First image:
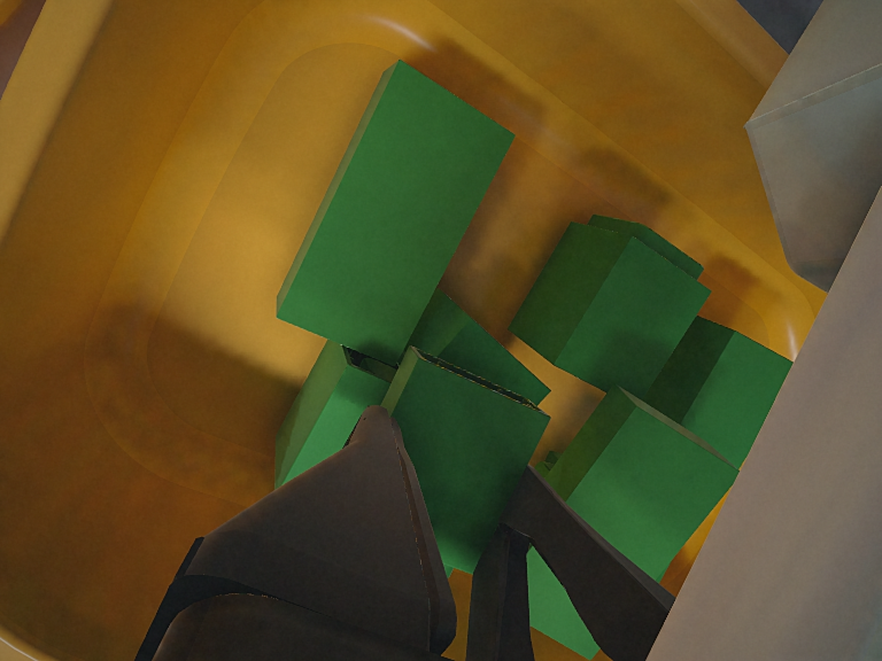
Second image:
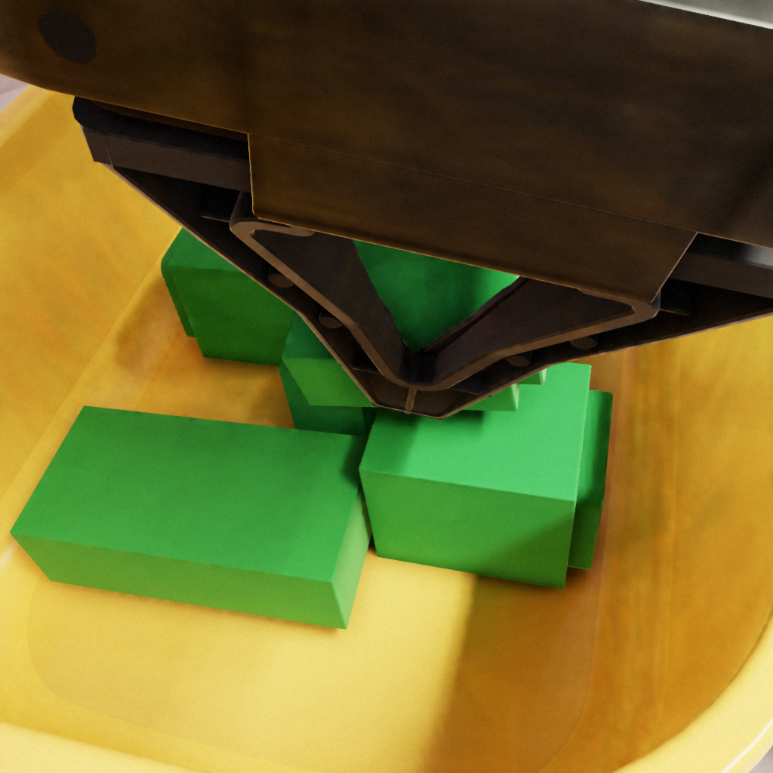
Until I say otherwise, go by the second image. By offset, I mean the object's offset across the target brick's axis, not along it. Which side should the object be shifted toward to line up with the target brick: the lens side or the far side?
the lens side

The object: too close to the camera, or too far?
Too far

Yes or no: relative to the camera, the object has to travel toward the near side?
Yes

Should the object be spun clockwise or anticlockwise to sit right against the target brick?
clockwise

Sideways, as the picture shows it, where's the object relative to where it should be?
Too far left

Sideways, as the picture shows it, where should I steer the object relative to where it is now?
Further right

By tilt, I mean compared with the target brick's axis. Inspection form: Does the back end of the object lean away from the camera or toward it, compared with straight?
The back end leans 8° toward the camera.

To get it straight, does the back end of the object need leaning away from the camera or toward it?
Away from the camera

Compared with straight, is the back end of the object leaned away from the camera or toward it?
Toward the camera

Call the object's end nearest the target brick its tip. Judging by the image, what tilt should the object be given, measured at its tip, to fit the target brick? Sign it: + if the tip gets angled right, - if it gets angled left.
-8°

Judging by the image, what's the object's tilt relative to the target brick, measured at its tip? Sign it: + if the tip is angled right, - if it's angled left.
8°
